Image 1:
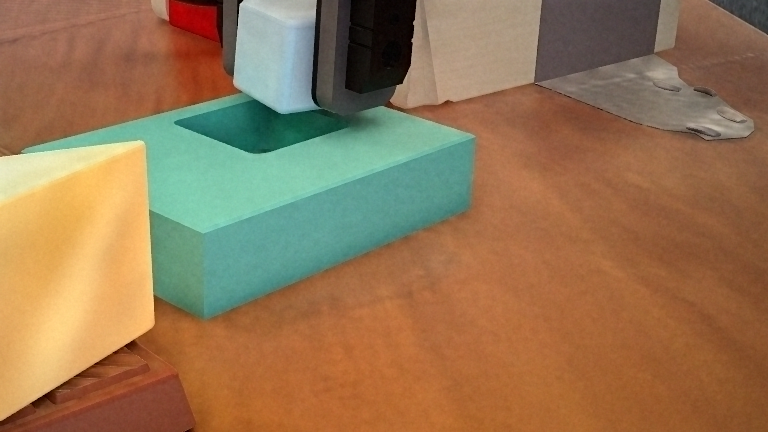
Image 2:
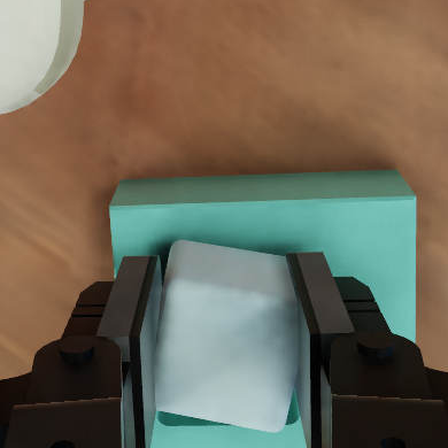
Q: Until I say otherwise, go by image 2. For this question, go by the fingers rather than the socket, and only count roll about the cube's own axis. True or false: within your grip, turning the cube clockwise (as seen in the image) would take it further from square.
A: True

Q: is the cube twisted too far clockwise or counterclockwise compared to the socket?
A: clockwise

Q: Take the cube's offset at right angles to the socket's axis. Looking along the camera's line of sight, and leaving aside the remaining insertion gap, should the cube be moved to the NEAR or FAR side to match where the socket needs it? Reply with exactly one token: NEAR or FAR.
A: FAR

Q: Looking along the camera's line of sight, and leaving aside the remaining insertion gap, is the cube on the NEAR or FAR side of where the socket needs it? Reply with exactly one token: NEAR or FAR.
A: NEAR

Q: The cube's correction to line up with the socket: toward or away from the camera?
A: Away
